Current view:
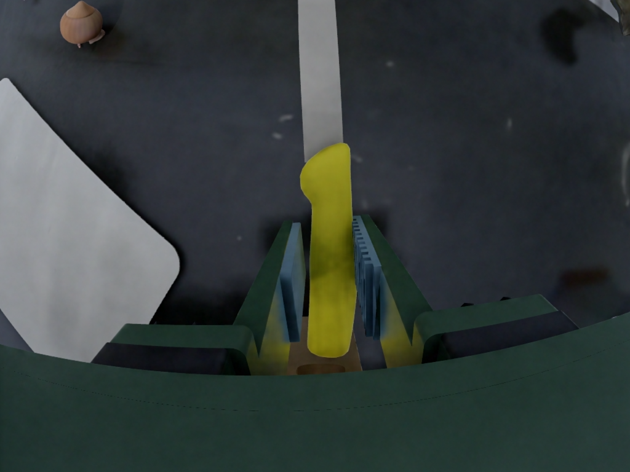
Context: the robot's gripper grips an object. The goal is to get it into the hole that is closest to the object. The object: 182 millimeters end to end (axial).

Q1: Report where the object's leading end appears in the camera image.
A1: (329,354)
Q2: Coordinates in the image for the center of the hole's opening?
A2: (320,371)
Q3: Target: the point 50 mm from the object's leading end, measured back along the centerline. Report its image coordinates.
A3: (330,257)
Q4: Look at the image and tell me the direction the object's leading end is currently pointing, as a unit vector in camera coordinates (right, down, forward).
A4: [0.01, 0.94, 0.34]
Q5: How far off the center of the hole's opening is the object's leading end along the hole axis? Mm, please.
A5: 8.5 mm
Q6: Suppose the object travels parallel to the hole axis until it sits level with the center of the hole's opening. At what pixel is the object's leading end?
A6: (330,370)
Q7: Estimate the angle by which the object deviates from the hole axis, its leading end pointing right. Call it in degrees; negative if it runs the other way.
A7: -1
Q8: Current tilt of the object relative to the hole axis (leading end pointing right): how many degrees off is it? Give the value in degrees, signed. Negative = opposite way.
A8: -1
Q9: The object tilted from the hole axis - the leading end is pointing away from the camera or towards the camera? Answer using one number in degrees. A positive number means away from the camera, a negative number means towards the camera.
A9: 14
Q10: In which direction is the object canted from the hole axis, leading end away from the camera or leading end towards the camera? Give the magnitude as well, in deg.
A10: Away, 14°
